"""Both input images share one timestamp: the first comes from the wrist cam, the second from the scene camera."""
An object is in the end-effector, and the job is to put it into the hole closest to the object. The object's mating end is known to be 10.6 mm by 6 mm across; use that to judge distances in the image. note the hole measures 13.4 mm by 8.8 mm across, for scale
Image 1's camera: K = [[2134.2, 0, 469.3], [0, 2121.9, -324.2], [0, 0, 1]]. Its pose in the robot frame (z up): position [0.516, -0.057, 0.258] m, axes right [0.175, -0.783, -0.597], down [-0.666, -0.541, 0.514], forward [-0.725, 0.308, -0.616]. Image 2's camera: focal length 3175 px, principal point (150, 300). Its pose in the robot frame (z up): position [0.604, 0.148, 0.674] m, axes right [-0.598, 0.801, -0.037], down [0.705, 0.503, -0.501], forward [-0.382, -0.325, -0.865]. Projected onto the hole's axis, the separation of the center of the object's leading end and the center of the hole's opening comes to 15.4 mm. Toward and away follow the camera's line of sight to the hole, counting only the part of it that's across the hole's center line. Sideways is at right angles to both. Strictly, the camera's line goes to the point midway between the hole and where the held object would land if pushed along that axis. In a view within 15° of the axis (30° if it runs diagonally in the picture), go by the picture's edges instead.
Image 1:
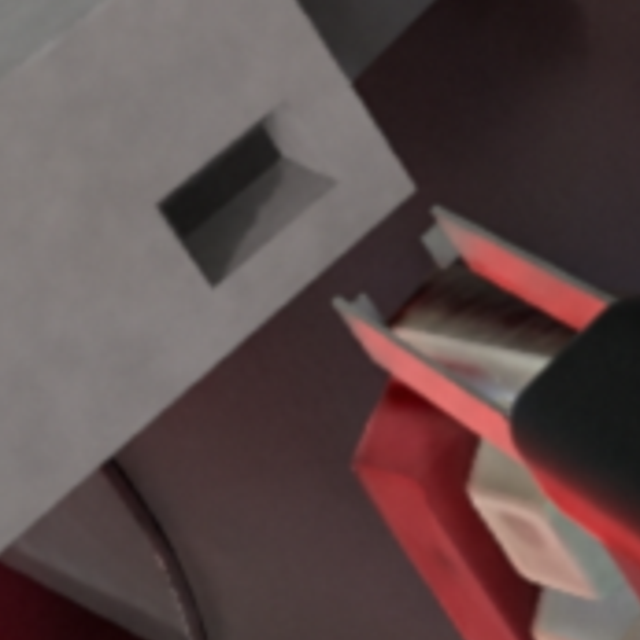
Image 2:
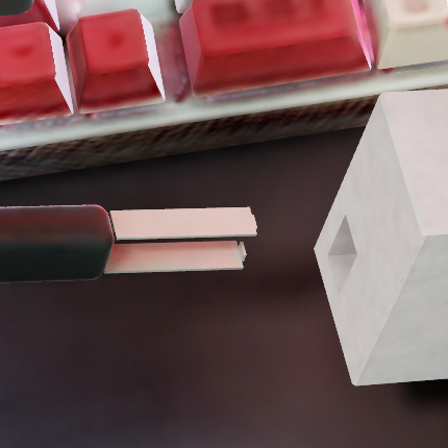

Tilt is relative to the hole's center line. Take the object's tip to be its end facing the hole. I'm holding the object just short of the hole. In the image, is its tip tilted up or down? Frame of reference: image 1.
Up
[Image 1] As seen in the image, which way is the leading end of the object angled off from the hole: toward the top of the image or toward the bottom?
top
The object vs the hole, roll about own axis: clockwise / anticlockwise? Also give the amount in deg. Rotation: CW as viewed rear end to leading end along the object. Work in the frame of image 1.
Anticlockwise, 2°
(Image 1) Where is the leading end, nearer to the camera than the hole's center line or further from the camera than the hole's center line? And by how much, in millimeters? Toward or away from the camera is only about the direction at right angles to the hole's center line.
Further, 7.1 mm
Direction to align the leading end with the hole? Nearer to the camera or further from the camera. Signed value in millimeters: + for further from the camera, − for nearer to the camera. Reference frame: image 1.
-7.1
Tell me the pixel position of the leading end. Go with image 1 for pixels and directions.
(402, 280)
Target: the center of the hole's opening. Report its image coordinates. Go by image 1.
(249, 193)
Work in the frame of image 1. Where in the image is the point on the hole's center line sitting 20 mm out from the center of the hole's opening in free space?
(358, 248)
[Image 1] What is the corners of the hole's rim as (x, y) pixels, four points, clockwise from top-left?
(154, 204), (285, 97), (339, 181), (212, 290)
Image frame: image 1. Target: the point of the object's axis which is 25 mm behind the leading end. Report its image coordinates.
(572, 384)
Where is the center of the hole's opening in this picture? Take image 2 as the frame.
(342, 255)
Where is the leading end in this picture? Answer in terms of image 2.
(248, 238)
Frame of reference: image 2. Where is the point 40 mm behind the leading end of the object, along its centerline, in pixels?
(33, 244)
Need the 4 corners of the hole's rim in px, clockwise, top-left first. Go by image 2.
(345, 213), (357, 254), (338, 296), (327, 255)
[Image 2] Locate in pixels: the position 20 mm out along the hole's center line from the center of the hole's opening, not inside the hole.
(236, 262)
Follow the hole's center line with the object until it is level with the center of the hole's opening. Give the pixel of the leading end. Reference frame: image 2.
(329, 232)
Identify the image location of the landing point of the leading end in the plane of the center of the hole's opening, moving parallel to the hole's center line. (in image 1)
(315, 235)
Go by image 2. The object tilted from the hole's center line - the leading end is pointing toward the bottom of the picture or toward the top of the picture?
Down
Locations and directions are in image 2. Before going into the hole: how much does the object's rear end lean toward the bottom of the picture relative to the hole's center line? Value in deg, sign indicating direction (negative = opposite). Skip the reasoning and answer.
-2
